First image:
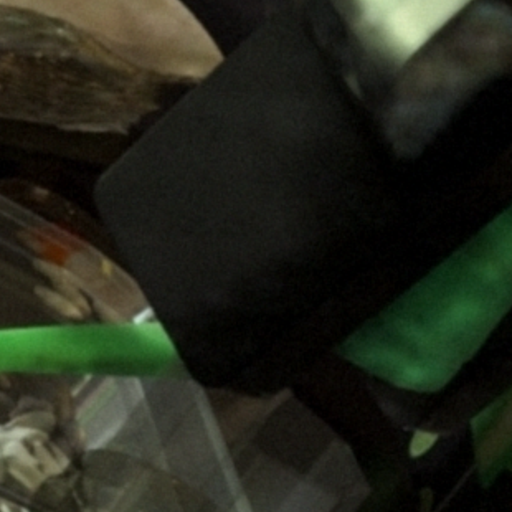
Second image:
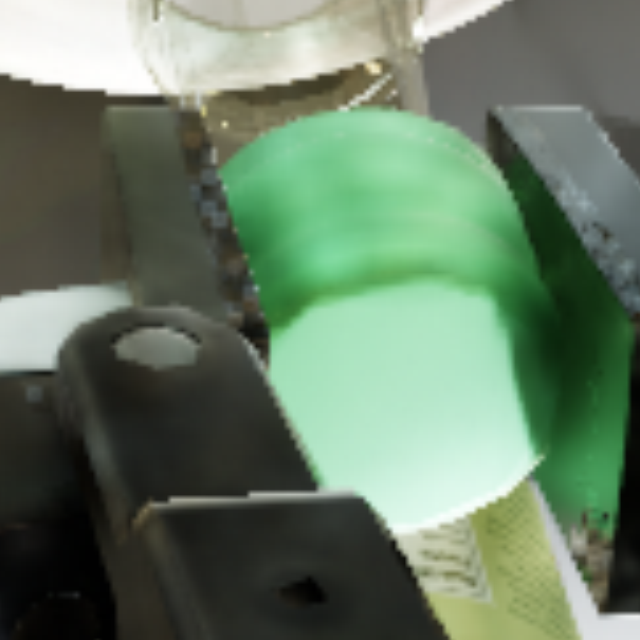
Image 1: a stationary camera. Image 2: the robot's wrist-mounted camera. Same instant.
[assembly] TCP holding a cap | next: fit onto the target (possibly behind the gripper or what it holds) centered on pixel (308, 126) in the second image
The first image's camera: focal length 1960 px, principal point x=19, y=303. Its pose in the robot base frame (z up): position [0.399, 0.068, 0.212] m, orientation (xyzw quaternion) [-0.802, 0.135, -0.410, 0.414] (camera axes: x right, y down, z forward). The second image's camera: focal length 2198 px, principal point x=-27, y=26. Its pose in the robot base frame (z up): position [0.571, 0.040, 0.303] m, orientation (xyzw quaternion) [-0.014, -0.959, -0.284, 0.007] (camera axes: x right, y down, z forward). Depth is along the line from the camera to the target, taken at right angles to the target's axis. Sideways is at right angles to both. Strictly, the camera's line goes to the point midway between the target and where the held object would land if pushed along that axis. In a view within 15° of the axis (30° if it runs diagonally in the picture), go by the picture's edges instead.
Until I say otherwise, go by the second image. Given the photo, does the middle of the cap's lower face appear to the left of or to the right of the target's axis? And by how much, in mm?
1 mm right
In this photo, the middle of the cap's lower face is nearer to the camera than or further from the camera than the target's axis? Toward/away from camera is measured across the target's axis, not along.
further
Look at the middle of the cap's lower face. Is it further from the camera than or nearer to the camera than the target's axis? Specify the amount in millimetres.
3 mm further
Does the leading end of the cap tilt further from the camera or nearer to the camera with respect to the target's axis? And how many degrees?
1° further
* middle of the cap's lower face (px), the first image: x=321, y=295
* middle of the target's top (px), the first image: x=274, y=420
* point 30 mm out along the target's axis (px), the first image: x=491, y=141
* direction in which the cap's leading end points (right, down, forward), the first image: [-0.55, 0.76, 0.33]
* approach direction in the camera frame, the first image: [-0.55, 0.77, 0.32]
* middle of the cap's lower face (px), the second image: x=348, y=243
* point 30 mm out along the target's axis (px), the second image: x=373, y=383
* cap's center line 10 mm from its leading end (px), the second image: x=371, y=329
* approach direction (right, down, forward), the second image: [-0.02, -0.54, 0.84]
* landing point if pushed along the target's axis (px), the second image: x=324, y=155
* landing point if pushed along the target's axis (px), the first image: x=243, y=397
